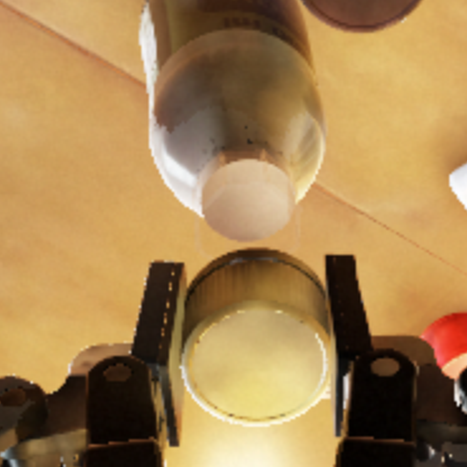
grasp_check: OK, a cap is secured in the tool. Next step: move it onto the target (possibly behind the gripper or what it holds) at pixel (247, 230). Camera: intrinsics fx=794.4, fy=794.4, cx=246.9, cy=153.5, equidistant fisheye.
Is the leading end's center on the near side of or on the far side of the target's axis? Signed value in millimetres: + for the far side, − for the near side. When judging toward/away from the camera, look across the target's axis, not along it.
+7.2

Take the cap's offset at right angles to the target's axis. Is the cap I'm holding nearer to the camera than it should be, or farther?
It's farther than it should be.

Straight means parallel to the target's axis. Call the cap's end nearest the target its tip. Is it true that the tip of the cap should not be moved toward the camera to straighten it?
No

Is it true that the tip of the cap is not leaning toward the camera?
Yes
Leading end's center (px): (255, 313)
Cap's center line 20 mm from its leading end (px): (257, 366)
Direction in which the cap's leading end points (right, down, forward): [-0.01, -0.36, 0.93]
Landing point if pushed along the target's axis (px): (248, 254)
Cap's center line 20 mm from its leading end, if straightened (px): (263, 374)
